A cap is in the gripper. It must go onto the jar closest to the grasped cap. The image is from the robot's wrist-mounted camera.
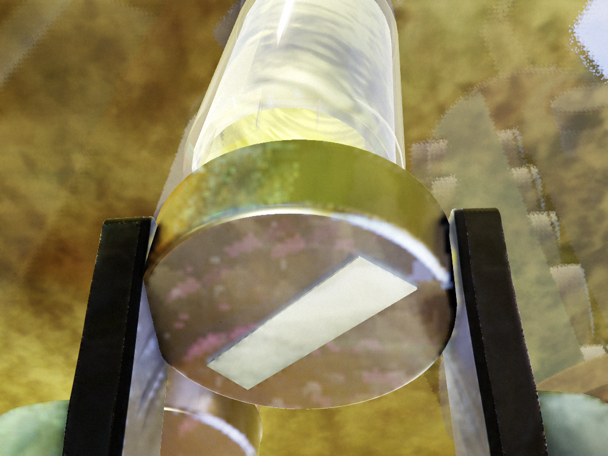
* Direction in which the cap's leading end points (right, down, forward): [0.03, -0.69, 0.72]
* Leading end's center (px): (302, 258)
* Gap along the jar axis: 16.6 mm
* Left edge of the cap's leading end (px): (153, 248)
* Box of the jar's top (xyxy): [177, 122, 398, 300]
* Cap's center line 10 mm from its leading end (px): (300, 308)
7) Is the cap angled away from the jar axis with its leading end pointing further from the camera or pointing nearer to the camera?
Nearer
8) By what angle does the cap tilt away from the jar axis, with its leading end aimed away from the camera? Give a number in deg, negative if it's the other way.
-6
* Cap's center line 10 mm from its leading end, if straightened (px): (300, 303)
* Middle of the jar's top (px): (288, 220)
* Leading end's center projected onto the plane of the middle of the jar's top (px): (306, 196)
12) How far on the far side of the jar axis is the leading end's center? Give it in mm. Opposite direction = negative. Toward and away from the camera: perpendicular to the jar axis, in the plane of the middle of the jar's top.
-5.2
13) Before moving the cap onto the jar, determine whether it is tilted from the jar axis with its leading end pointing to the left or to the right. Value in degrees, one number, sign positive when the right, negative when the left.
-1
